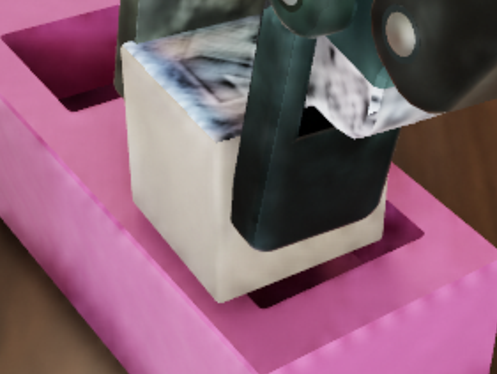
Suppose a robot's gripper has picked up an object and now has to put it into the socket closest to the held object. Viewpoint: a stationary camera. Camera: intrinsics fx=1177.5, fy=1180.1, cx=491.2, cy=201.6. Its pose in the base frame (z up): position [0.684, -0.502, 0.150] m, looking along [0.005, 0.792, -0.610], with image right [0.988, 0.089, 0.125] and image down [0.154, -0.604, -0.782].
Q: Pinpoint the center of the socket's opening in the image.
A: (294, 219)

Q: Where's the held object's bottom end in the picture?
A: (257, 221)

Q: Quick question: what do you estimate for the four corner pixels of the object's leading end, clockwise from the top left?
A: (128, 202), (290, 149), (385, 240), (218, 307)

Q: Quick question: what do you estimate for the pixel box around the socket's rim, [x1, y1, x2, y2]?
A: [158, 142, 428, 310]

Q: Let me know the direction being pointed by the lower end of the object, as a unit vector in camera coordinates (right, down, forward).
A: [-0.14, 0.78, 0.61]

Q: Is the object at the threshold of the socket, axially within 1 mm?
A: yes

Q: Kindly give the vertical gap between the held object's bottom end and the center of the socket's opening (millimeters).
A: 0.8 mm

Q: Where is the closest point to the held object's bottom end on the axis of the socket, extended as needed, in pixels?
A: (294, 215)

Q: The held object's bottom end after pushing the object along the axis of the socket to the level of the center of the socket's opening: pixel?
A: (257, 225)

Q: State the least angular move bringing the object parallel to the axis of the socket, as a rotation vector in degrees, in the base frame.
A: [0, -1, 0]

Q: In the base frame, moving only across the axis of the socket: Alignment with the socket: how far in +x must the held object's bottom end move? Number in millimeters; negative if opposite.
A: 5.1

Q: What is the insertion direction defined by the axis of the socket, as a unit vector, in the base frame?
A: [0.00, 0.00, -1.00]

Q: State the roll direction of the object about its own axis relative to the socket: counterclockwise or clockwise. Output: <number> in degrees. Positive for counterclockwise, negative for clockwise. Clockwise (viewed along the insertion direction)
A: -2

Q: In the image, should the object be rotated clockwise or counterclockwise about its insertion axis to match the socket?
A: counterclockwise

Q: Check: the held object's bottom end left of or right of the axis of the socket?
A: left

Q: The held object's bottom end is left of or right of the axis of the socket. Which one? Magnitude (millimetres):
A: left, 5.5 mm

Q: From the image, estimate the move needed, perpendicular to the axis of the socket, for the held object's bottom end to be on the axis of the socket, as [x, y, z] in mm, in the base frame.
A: [5.1, 2.8, 0.0]

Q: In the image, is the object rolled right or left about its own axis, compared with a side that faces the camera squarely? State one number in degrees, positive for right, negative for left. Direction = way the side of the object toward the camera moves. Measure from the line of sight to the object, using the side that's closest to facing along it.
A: 32

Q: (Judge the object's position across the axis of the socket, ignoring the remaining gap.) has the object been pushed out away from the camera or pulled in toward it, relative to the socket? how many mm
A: pulled in toward the camera, 1.6 mm

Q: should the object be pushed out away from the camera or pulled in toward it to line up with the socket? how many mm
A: pushed out away from the camera, 1.6 mm
